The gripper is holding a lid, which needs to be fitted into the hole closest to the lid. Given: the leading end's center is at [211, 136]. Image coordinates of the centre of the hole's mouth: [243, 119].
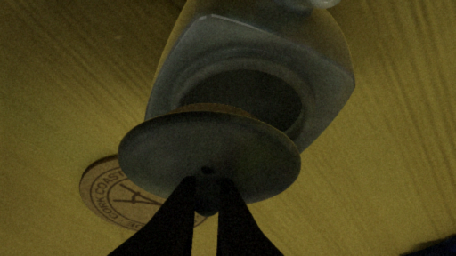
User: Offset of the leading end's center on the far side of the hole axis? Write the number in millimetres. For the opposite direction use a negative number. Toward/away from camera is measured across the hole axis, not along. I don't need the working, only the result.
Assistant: +0.7
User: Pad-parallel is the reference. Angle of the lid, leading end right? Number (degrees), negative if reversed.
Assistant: 0
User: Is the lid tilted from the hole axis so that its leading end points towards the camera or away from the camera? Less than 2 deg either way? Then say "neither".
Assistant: Towards
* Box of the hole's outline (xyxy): [183, 70, 305, 158]
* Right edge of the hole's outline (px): [304, 122]
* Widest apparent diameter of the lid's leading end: 114 px
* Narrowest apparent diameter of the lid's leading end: 62 px
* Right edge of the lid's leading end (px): [268, 139]
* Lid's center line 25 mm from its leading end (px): [206, 209]
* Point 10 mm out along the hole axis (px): [243, 141]
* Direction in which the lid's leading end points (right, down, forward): [0.04, -0.83, 0.56]
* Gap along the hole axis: 8.1 mm
